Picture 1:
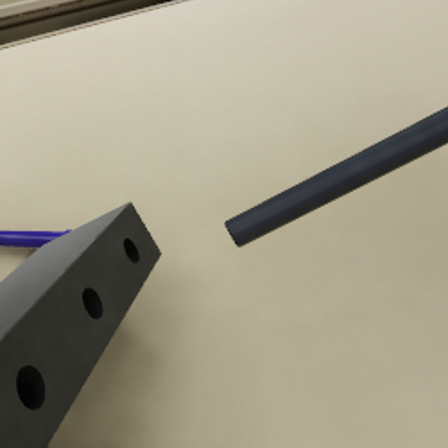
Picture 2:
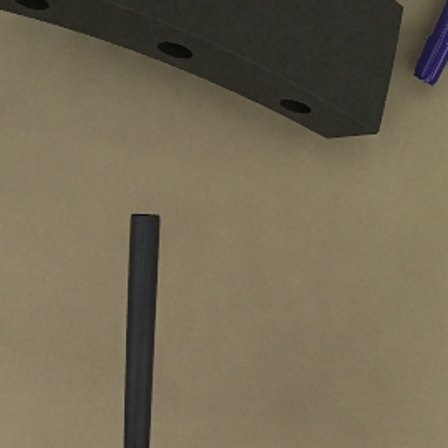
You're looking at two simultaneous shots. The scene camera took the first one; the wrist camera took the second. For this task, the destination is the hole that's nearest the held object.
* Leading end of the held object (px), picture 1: [230, 235]
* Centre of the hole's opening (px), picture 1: [92, 303]
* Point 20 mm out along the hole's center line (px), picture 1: [172, 271]
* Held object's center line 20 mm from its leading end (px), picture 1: [330, 184]
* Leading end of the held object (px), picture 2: [145, 214]
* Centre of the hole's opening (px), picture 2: [174, 50]
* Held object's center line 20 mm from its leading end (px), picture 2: [141, 319]
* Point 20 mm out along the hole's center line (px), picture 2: [144, 144]
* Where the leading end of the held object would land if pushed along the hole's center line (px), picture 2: [194, 56]
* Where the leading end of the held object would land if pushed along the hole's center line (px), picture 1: [96, 291]

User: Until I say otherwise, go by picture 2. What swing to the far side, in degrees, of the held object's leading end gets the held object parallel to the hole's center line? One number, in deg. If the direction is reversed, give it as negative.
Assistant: 3.7

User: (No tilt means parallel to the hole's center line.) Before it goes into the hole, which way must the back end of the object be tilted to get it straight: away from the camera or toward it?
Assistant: The back end must be tilted 3.7° toward the camera.

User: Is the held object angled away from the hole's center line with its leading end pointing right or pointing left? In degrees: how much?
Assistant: Left, 14.0°

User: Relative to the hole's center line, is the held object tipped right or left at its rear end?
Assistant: Right

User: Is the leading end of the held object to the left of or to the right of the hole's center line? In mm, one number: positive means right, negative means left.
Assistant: 4

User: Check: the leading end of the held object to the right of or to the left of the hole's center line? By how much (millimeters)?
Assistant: Right, 4 mm

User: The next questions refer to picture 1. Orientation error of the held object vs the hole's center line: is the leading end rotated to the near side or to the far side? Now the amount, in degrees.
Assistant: Near side, 13.8°

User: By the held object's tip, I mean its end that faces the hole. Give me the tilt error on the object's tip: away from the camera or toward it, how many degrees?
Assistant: Toward the camera, 13.8°
